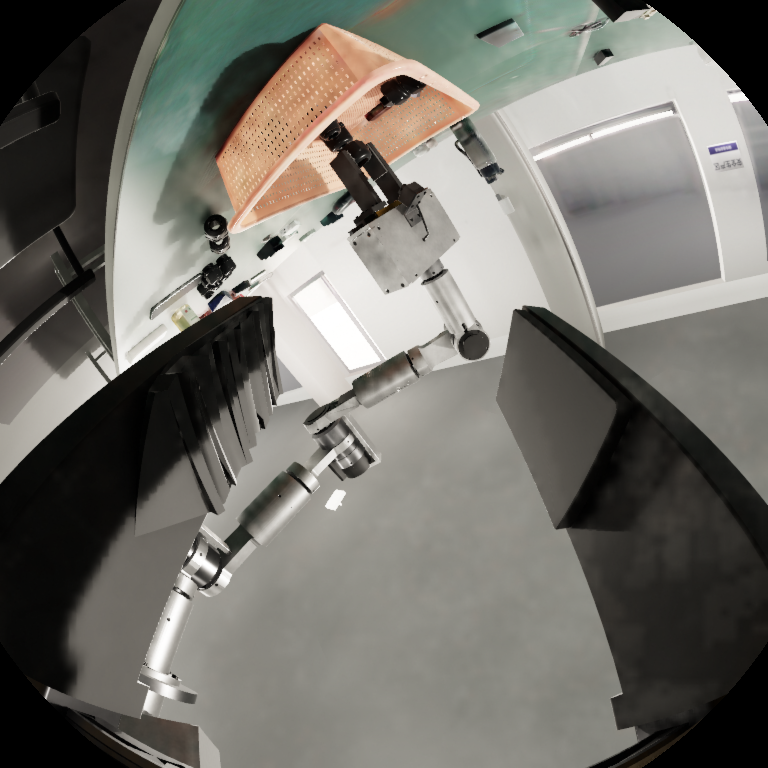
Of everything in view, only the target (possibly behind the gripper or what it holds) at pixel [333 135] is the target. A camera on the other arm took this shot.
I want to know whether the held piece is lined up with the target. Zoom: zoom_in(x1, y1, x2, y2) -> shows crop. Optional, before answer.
zoom_in(280, 90, 380, 190)
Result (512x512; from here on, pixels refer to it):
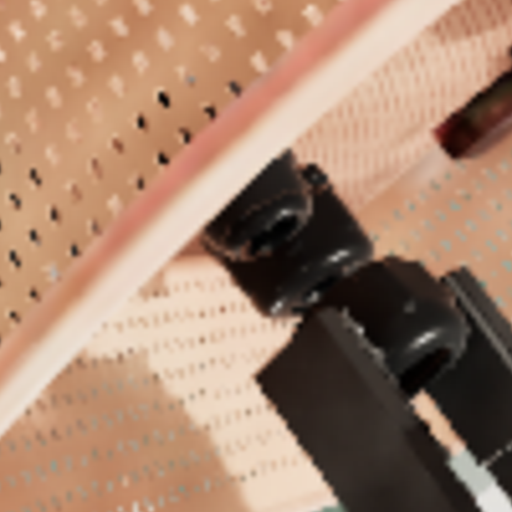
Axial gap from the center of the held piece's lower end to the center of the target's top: 28.1 mm
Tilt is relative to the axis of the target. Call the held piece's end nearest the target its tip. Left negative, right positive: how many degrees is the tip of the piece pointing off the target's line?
-7°
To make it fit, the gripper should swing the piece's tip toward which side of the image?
Right
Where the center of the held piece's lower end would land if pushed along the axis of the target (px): [283, 226]
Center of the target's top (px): [275, 234]
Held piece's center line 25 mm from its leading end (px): [412, 374]
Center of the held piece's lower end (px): [346, 308]
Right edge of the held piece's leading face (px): [406, 259]
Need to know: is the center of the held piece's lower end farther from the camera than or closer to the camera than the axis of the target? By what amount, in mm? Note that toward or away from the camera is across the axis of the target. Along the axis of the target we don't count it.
Hard to tell from this view: somewhere between 5.0 mm closer and 13.0 mm farther. I'd look again from closer, or from another side.
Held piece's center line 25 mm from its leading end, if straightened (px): [403, 384]
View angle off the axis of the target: 72°
